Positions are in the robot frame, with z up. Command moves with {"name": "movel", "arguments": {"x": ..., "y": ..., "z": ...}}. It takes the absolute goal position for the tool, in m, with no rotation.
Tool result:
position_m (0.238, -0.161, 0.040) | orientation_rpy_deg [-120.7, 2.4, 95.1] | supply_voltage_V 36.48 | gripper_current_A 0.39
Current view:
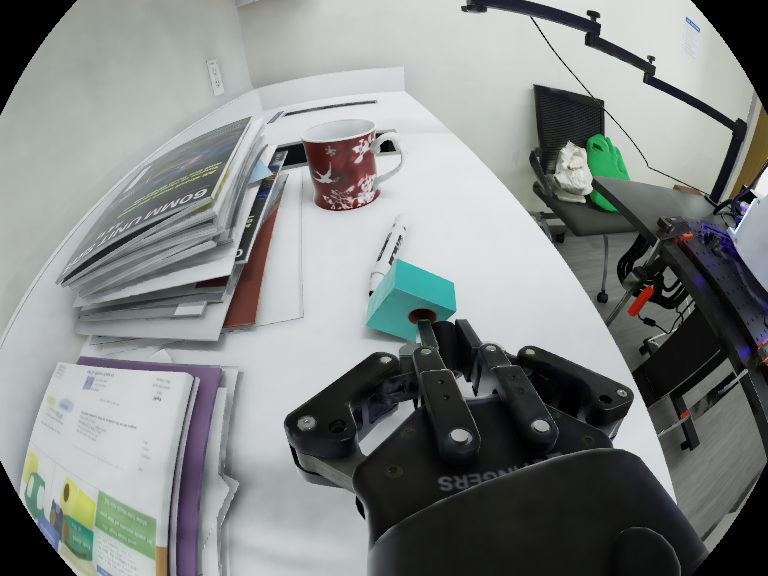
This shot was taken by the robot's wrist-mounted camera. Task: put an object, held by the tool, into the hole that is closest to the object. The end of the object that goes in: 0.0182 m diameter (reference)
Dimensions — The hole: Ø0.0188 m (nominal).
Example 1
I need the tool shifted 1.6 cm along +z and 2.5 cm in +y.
{"name": "movel", "arguments": {"x": 0.238, "y": -0.136, "z": 0.056}}
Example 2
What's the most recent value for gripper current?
0.39 A
